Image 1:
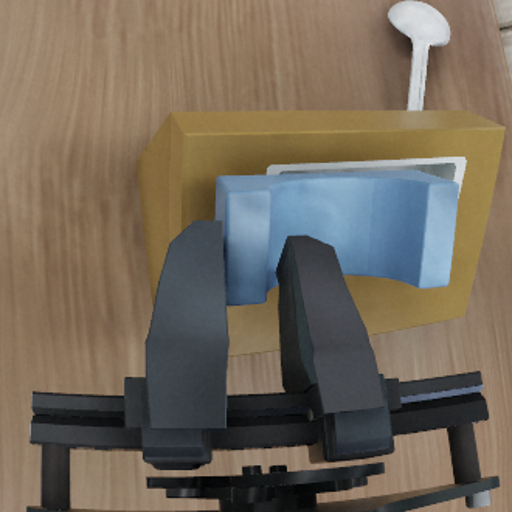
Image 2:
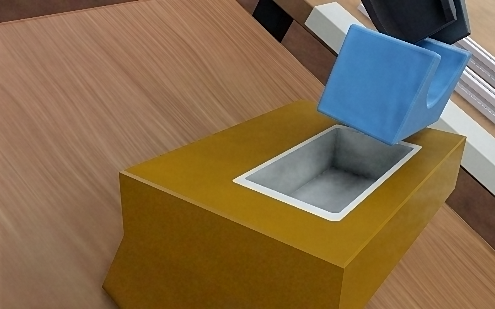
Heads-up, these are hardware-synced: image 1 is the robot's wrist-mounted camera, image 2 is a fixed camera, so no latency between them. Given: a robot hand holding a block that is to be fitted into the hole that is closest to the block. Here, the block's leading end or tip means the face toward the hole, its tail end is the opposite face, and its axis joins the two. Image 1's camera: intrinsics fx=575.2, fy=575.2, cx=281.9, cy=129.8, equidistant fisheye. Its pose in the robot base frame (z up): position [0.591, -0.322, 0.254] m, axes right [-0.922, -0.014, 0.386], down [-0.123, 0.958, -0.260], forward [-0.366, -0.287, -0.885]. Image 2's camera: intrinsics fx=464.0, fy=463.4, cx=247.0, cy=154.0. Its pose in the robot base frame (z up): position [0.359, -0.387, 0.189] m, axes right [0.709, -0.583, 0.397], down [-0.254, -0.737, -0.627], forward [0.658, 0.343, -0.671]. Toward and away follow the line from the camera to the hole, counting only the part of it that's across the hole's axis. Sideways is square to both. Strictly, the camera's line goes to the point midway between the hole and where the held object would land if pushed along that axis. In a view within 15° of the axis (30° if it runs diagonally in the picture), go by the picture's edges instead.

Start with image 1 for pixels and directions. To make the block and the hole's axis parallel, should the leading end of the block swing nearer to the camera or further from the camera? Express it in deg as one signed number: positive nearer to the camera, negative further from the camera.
13
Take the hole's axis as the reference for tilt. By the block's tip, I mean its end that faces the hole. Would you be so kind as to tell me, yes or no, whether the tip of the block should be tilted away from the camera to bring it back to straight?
No
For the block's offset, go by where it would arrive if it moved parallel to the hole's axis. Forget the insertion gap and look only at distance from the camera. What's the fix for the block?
Move it away from the camera.
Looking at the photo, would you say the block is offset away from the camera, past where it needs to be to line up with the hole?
No
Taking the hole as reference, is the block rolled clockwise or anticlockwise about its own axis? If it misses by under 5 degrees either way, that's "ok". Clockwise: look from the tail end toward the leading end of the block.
ok
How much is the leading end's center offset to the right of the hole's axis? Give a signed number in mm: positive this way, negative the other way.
-12
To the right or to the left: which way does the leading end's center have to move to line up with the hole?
right
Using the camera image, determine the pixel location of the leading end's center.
[317, 220]
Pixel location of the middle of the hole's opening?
[367, 214]
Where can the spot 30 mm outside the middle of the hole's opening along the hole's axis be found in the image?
[412, 255]
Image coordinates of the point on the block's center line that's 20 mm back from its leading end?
[337, 237]
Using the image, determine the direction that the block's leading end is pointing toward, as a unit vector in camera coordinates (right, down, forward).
[-0.21, -0.09, 0.97]
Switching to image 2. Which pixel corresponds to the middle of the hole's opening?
[336, 162]
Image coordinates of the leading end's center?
[382, 117]
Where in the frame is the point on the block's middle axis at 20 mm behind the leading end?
[403, 67]
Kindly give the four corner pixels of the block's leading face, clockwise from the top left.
[313, 111], [375, 95], [438, 121], [391, 147]
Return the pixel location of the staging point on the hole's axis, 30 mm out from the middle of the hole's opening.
[346, 80]
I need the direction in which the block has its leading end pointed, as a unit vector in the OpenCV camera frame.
[-0.26, 0.88, 0.39]
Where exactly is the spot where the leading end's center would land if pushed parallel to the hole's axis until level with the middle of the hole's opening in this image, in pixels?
[377, 147]
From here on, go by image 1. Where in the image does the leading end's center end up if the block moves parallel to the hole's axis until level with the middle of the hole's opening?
[303, 204]
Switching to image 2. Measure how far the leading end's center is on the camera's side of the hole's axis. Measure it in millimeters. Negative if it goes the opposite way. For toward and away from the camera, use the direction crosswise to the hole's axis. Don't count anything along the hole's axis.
-20
